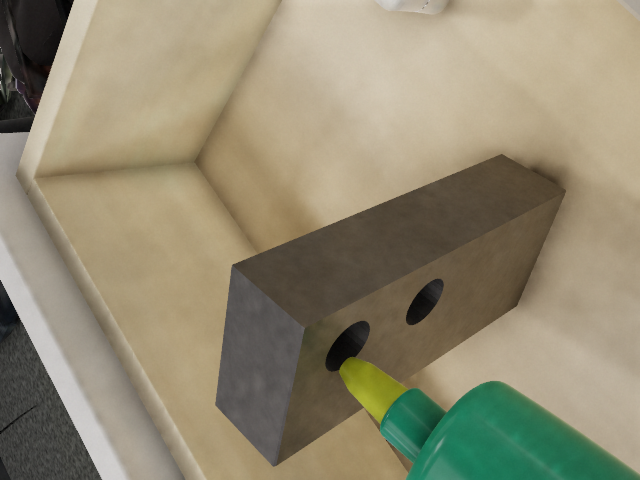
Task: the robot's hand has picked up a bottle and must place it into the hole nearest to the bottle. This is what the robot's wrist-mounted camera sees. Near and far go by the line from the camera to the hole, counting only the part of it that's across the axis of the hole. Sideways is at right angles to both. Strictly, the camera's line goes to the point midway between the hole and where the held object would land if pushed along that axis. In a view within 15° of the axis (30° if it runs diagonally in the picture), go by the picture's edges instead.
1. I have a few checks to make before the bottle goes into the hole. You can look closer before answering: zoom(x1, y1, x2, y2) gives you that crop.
zoom(290, 250, 520, 480)
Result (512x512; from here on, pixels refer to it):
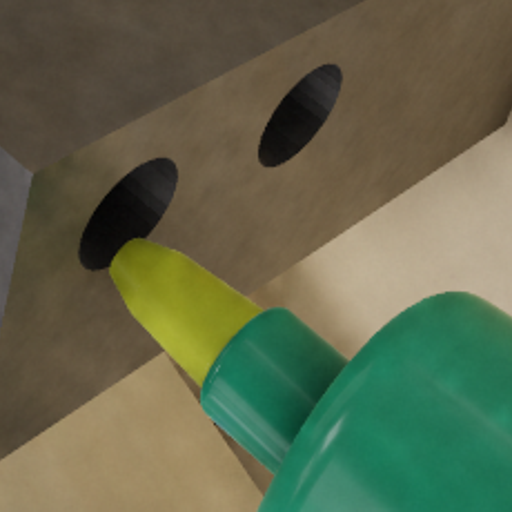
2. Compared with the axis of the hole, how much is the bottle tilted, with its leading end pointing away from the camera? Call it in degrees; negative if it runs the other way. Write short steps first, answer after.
Leading end at (124, 255)
30 mm back along its center line: (340, 442)
If it were straight, that would be at (337, 441)
The difference has a component of 3.5 px away from the camera
At about 2.62 px/mm, that's 3.5 / 2.62 = 1.3 mm
Its tail end leans asin(1.3 / 30) = 2° that way, so its leading end points toward the camera
Final answer: -2
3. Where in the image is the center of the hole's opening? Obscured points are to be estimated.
(129, 214)
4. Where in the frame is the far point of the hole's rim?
(150, 233)
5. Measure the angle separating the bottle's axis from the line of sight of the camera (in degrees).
69°
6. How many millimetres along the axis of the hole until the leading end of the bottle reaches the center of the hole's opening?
2.5 mm
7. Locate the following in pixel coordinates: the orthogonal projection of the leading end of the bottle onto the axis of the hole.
(145, 228)
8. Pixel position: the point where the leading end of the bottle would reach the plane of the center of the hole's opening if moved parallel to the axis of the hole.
(108, 241)
